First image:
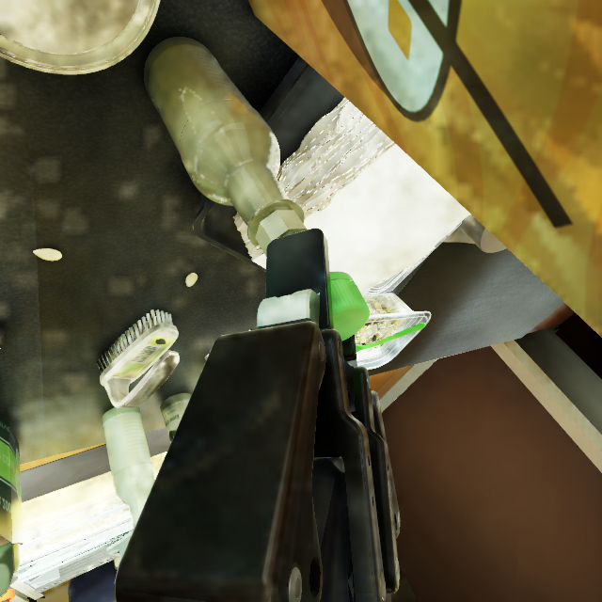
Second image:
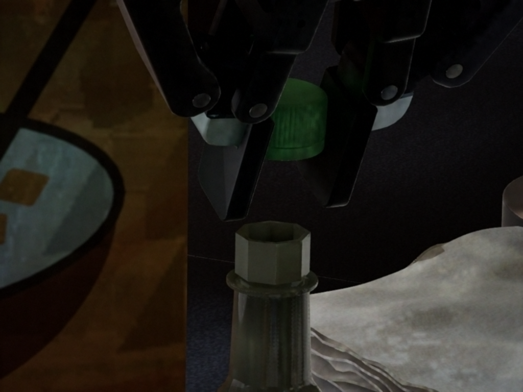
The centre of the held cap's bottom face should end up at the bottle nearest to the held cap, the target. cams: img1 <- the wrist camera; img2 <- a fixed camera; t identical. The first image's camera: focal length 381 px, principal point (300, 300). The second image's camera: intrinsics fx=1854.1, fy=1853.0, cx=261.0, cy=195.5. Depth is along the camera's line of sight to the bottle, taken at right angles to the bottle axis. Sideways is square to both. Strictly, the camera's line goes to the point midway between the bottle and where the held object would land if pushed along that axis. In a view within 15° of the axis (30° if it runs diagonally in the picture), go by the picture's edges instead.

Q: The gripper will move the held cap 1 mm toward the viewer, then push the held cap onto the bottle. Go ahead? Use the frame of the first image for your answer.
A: No. Tilt the held cap's rear end 6° to the right, pivoting on its leading end. Then make that move, and guide it straight on.
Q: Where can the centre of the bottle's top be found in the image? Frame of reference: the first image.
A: (290, 248)
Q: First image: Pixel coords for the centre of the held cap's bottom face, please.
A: (321, 294)
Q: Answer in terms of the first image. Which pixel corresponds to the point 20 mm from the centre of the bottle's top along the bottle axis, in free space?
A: (312, 282)
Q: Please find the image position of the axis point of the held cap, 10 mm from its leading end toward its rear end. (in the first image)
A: (331, 315)
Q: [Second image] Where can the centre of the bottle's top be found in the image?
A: (273, 232)
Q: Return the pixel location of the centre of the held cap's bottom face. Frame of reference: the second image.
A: (277, 143)
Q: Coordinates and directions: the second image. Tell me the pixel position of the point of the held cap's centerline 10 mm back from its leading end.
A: (279, 110)
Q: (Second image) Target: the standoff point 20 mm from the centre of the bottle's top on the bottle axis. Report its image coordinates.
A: (274, 164)
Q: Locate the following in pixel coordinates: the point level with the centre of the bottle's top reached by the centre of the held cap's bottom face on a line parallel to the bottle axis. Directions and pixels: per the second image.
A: (275, 231)
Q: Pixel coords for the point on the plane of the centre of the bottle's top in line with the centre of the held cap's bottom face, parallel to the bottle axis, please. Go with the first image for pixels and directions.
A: (291, 248)
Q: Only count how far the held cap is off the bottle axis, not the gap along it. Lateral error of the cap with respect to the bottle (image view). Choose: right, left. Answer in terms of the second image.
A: Right
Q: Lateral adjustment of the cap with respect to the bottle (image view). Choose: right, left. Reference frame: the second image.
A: Left
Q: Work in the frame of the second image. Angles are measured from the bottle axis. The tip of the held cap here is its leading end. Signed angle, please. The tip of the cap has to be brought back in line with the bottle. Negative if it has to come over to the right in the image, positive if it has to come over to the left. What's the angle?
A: -3°
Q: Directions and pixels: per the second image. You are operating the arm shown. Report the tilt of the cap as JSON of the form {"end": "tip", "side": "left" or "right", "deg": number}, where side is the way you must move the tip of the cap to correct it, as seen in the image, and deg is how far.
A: {"end": "tip", "side": "right", "deg": 3}
